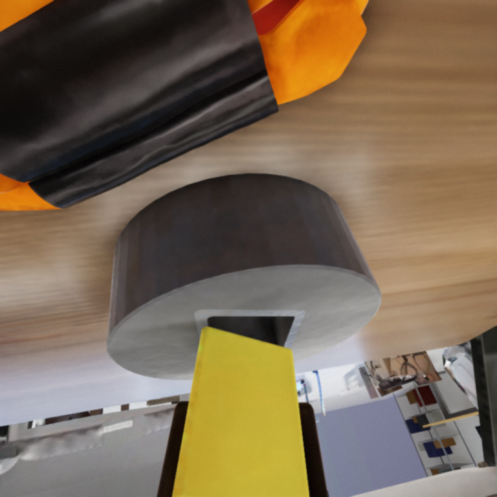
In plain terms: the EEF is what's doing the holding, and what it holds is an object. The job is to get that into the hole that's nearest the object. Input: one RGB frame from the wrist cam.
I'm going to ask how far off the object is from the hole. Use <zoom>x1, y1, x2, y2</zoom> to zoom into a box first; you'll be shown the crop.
<zoom>120, 197, 420, 497</zoom>
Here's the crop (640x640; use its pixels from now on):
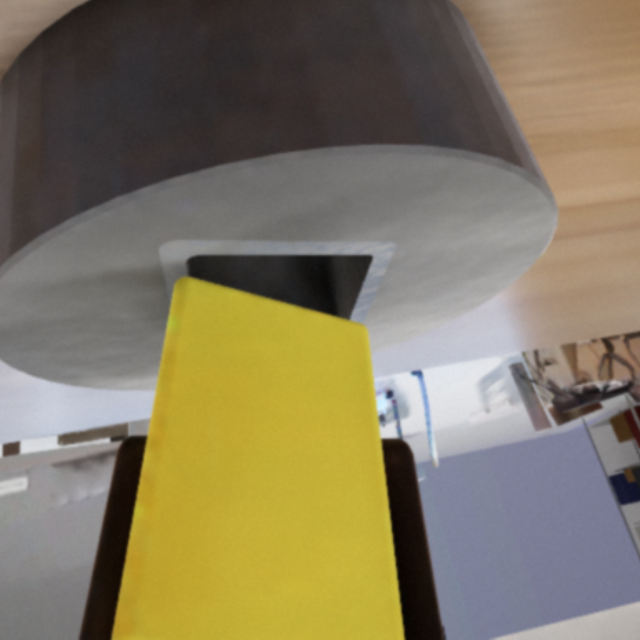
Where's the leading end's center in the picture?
[272, 383]
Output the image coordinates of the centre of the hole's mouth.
[279, 305]
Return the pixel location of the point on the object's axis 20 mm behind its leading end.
[270, 524]
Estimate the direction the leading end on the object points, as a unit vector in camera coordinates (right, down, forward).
[0.02, -0.57, 0.82]
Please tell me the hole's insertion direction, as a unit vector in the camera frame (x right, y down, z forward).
[-0.18, -0.80, 0.57]
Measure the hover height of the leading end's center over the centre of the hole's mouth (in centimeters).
1.26
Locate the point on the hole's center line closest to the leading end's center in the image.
[294, 383]
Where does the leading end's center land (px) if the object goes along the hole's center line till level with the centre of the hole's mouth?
[259, 303]
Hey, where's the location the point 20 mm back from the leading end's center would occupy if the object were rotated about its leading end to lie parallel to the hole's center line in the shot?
[299, 535]
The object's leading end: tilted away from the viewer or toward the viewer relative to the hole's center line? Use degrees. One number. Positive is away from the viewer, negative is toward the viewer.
20
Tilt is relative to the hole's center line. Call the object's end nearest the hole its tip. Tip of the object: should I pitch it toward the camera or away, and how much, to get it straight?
Toward, 20°
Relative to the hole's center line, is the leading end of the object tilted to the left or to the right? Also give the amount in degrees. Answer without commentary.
10° right
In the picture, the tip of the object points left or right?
right
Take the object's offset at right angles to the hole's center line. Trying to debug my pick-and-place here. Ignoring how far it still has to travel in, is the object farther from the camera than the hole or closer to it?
Closer
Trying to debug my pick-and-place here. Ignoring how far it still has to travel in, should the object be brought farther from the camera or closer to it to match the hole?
Farther
